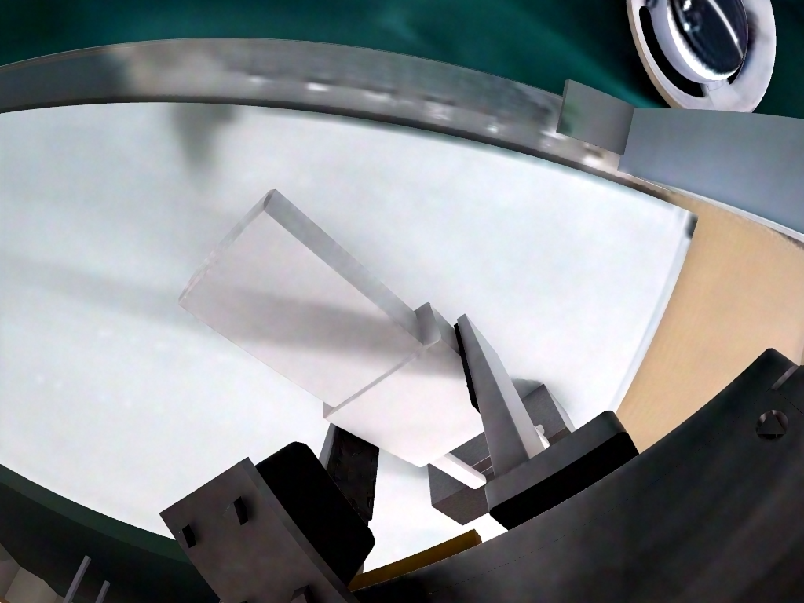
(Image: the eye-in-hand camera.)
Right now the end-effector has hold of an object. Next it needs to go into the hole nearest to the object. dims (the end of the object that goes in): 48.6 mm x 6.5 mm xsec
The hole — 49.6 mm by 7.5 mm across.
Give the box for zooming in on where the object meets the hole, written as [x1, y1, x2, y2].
[210, 130, 650, 570]
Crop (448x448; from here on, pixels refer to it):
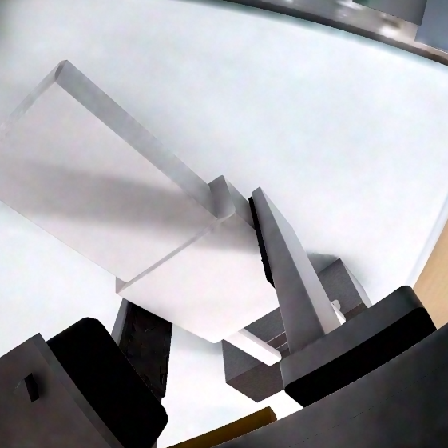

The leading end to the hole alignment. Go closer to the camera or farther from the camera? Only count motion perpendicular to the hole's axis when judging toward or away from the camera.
Farther

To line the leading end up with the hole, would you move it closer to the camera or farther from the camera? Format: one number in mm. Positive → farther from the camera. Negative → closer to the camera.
+11.7

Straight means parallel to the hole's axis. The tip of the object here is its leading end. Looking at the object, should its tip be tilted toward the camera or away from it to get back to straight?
toward

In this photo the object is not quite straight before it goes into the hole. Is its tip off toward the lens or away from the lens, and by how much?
Away from the lens, 10°

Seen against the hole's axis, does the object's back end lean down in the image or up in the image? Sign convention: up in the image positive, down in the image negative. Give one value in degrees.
-4

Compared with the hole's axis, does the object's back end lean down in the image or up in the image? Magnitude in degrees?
4° down

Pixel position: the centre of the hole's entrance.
(296, 330)

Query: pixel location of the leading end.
(305, 341)

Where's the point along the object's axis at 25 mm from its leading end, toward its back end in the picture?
(282, 325)

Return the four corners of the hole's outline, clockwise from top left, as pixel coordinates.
(259, 347), (332, 301), (336, 311), (261, 356)

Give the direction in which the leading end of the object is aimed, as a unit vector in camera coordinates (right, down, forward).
[0.63, 0.59, 0.50]

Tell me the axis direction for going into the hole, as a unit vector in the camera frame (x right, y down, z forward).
[0.65, 0.68, 0.33]

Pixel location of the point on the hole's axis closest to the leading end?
(295, 329)

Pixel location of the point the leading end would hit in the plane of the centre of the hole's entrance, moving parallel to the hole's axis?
(306, 342)

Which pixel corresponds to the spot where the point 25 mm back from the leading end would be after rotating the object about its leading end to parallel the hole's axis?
(279, 318)
